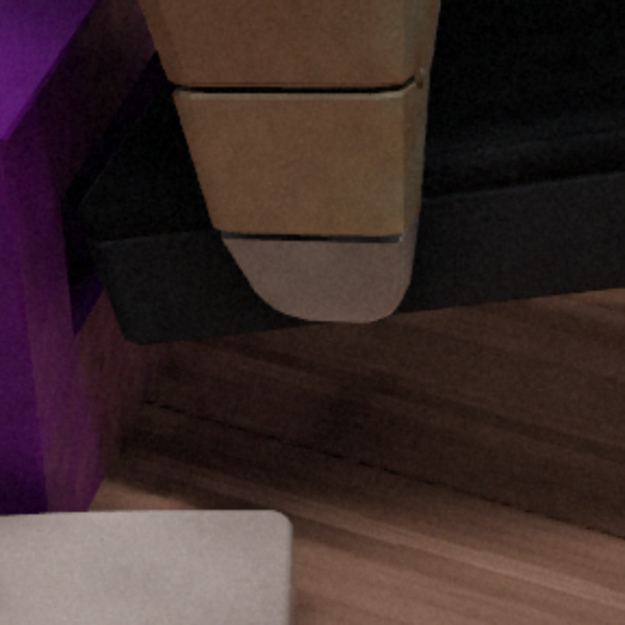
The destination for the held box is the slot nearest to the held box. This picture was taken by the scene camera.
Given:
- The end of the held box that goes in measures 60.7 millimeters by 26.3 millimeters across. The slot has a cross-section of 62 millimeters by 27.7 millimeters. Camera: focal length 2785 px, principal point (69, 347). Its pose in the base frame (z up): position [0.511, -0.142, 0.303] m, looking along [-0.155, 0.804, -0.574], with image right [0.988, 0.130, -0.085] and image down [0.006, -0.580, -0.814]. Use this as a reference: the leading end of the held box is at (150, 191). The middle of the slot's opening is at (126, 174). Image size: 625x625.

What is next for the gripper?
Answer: Tilt the held box's back end 13° toward the bottom of the picture and 9° further from the camera, pivoting on its leading end. Move the held box 2.5 mm toward the top of the picture and 4.0 mm further from the camera. Then guide it straight in.
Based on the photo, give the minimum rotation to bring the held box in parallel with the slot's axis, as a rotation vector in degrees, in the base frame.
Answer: [3, 15, 0]
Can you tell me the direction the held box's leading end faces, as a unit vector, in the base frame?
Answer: [-0.94, 0.20, -0.27]
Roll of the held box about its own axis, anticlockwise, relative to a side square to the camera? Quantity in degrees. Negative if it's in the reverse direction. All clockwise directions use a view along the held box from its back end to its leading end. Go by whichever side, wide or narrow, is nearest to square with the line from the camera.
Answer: 27
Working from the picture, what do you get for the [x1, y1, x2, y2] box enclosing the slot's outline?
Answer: [60, 19, 184, 340]
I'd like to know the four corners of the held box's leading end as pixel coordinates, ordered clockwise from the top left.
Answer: (179, 47), (223, 173), (119, 346), (68, 212)
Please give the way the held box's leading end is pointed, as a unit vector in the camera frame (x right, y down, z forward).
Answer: [-0.88, 0.10, 0.46]
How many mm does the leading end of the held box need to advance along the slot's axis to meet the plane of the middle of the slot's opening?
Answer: 6.0 mm
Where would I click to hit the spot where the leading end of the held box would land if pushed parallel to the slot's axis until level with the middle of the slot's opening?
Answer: (117, 188)
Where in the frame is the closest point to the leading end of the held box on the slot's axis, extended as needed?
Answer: (159, 178)
